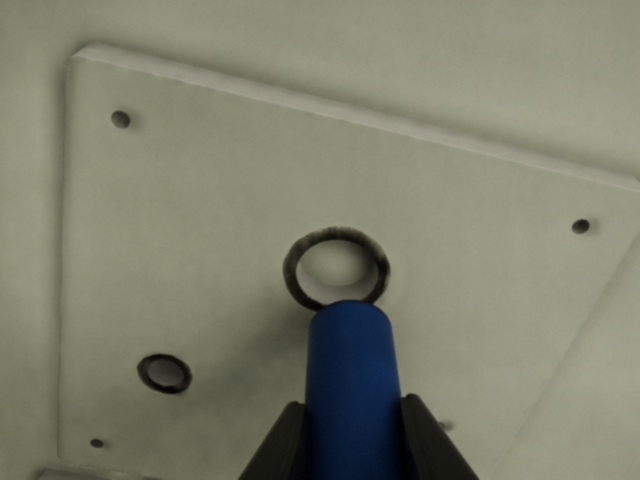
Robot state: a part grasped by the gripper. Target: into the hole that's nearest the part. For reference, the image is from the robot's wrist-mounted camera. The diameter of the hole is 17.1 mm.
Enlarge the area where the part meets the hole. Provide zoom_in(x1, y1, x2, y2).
zoom_in(160, 100, 540, 480)
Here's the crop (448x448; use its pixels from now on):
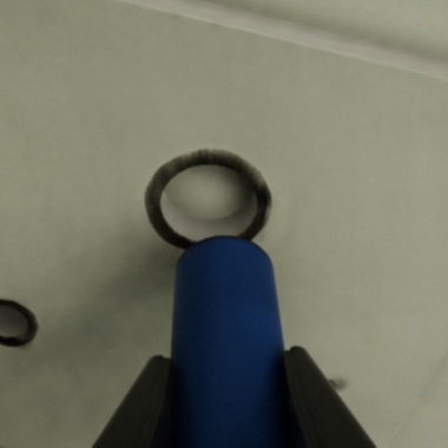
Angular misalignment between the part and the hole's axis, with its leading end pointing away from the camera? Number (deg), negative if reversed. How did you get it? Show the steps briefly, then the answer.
Leading end at (224, 273)
30 mm back along its center line: (231, 430)
If it were straight, that would be at (228, 433)
The difference has a component of 2.9 px towards the camera
At about 5.36 px/mm, that's 2.9 / 5.36 = 0.5 mm
Its rear end leans asin(0.5 / 30) = 1° that way, so its leading end points away from the camera
So: 1
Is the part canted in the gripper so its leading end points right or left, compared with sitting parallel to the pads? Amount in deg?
0 degrees
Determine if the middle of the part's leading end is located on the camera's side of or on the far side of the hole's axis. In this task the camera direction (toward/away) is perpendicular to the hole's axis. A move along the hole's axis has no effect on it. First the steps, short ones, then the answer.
Leading end at (224, 273), hole at (208, 206)
Gap along the axis ≈ 16.4 mm
Pushed straight in, it lands at (222, 213)
Its miss has a component of 7.1 px away from the camera
Scale that way ≈ 4.61 px/mm
Offset = 7.1 / 4.61 = 1.5 mm
So: Far side
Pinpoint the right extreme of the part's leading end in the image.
(273, 272)
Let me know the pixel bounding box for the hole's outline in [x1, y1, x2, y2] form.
[160, 164, 257, 244]
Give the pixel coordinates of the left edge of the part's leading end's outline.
(174, 274)
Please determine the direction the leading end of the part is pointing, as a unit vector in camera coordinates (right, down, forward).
[0.01, -0.51, 0.86]
